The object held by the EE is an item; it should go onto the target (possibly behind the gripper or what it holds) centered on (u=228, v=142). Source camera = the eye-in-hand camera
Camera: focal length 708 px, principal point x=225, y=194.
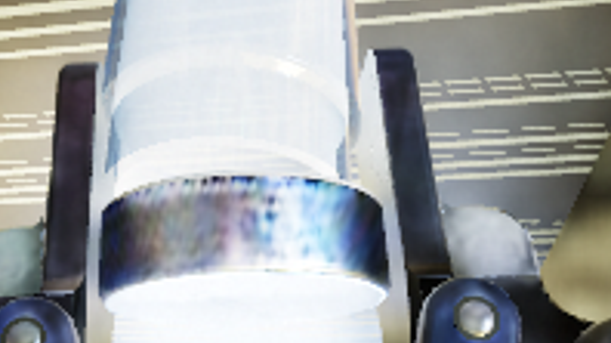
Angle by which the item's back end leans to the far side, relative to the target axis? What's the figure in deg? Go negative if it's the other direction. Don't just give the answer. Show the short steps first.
Leading end at x=241, y=219
10 mm back along its center line: x=243, y=281
If it were straight, that would be at x=239, y=277
The difference has a component of 4.3 px to the far side
At about 2.5 px/mm, that's 4.3 / 2.5 = 1.7 mm
Its back end leans asin(1.7 / 10) = 10° that way, so its leading end points to the near side
Answer: 10

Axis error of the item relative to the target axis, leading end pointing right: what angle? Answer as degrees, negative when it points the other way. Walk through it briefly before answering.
Leading end at x=241, y=219
10 mm back along its center line: x=243, y=281
If it were straight, that would be at x=239, y=277
The difference has a component of 4.4 px right
At about 6.52 px/mm, that's 4.4 / 6.52 = 0.7 mm
Its back end leans asin(0.7 / 10) = 4° that way, so its leading end points left
Answer: -4

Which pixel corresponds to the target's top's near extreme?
x=230, y=57

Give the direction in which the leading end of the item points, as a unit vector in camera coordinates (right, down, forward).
[-0.03, -0.94, 0.33]

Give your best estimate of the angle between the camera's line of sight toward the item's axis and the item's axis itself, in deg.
73°

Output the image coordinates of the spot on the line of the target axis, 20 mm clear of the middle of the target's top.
x=223, y=253

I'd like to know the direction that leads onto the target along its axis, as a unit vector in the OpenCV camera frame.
[0.04, -0.87, 0.49]

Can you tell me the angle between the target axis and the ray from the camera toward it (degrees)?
57°

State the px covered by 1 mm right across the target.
6.1

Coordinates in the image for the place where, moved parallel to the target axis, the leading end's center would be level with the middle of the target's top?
x=243, y=151
